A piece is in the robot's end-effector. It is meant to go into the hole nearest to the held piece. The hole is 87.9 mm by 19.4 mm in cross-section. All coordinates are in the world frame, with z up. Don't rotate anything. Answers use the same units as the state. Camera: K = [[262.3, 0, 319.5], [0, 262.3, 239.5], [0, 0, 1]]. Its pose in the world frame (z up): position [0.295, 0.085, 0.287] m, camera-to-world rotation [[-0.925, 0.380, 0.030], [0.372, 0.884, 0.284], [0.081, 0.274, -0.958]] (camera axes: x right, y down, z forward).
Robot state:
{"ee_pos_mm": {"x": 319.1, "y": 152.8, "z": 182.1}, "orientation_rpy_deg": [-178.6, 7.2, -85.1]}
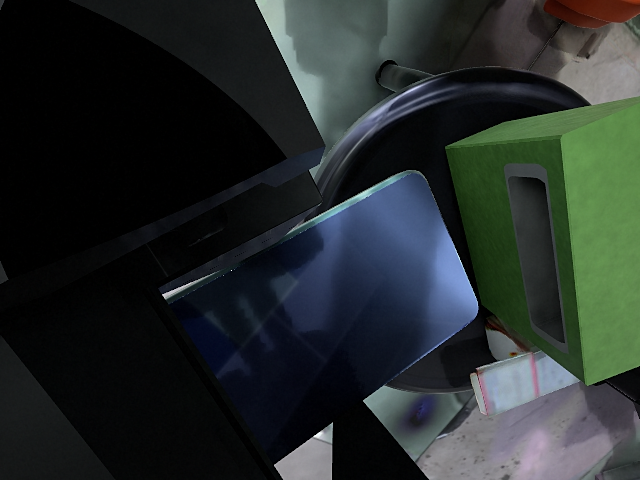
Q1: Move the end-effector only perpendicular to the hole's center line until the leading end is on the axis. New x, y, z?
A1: {"x": 319.1, "y": 176.5, "z": 192.7}
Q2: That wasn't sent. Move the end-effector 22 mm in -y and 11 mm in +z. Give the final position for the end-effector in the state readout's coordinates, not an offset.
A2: {"x": 319.1, "y": 130.8, "z": 193.1}
